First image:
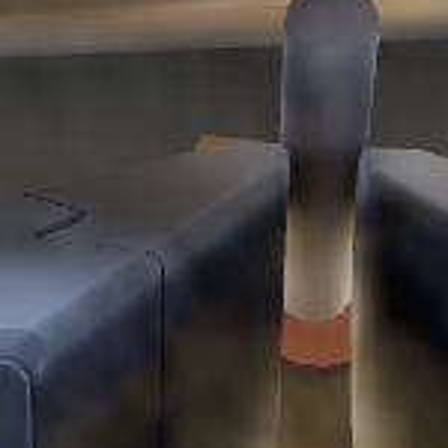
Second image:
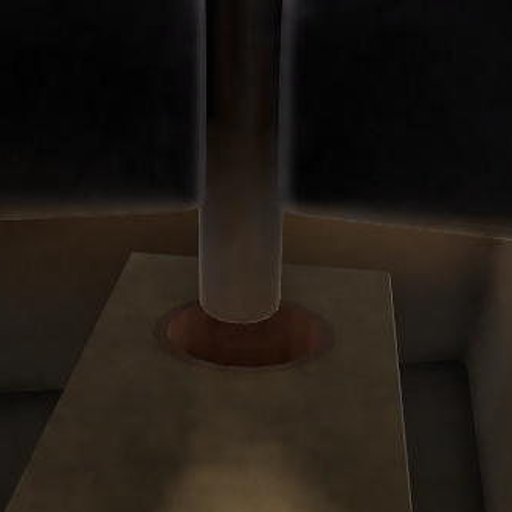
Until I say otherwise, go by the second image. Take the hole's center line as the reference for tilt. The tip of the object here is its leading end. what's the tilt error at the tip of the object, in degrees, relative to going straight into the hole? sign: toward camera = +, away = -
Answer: -3°
